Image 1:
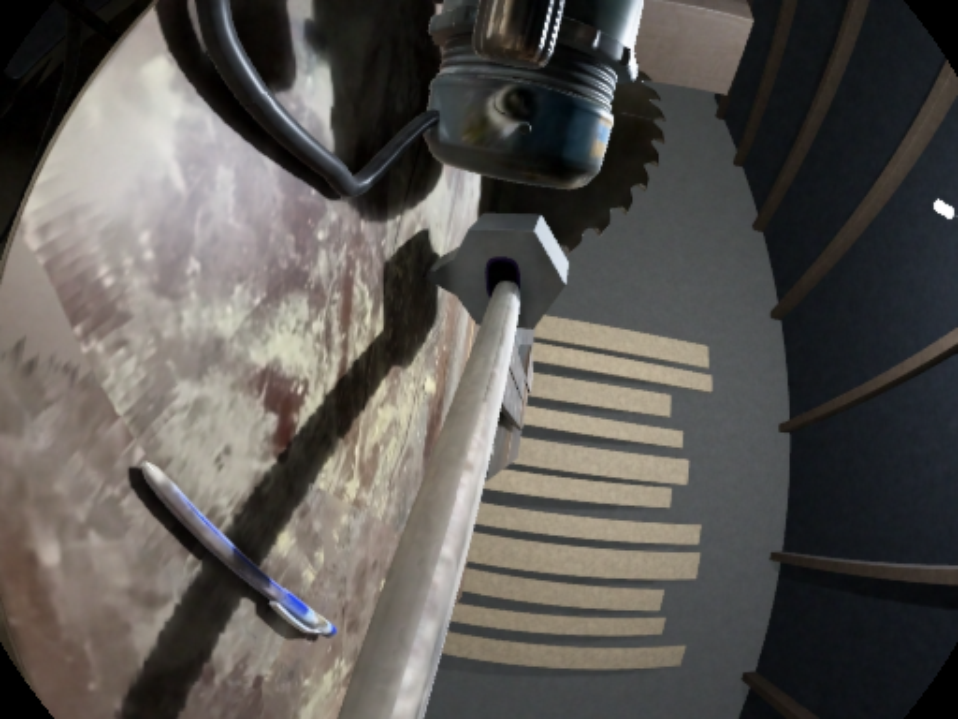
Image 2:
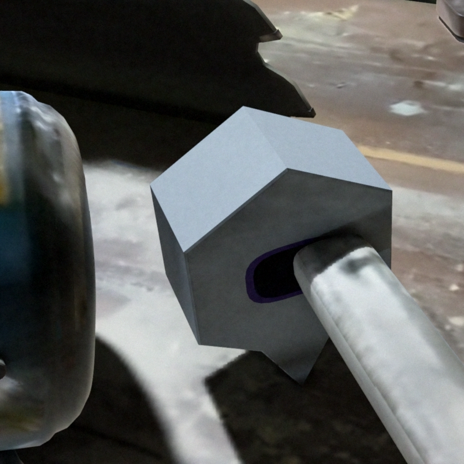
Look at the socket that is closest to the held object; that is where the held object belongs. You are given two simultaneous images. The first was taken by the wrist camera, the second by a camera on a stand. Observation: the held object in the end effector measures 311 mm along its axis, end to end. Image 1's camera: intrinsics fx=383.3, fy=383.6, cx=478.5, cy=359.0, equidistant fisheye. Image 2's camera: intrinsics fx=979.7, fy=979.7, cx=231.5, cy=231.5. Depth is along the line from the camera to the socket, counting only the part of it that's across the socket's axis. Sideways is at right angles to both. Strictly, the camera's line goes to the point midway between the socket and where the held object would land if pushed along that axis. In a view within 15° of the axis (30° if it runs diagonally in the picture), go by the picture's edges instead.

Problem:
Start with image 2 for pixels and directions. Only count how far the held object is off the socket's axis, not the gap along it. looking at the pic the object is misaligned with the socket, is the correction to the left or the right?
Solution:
to the left
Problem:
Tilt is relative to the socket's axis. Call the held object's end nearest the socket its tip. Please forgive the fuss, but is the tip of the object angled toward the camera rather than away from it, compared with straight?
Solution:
No
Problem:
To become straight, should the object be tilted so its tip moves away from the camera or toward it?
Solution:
It should be tilted so its tip moves toward the camera.
